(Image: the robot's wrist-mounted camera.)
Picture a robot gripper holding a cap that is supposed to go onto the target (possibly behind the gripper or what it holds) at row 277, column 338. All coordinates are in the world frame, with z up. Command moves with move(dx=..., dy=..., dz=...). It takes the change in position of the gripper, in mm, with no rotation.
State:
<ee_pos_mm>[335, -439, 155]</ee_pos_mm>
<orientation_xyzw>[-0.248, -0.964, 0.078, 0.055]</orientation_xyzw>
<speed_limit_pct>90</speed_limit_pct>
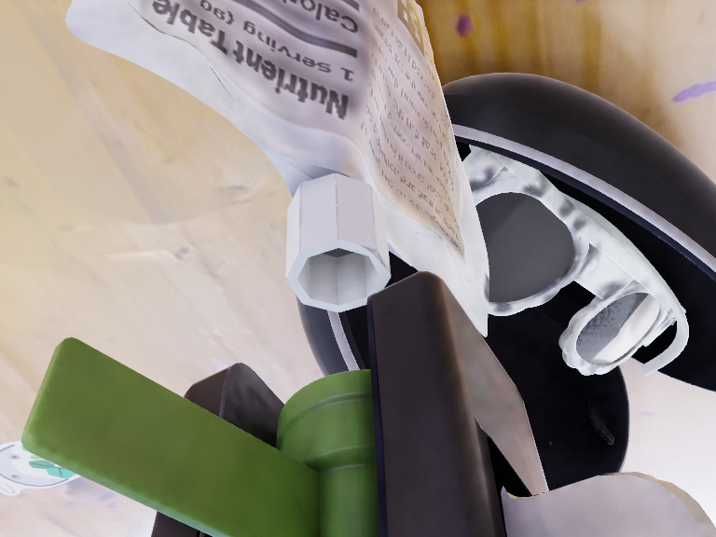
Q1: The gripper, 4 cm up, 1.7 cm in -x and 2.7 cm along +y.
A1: move(dx=-17, dy=27, dz=40)
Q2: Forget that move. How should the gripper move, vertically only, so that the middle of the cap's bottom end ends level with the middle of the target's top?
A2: move(dx=0, dy=0, dz=-20)
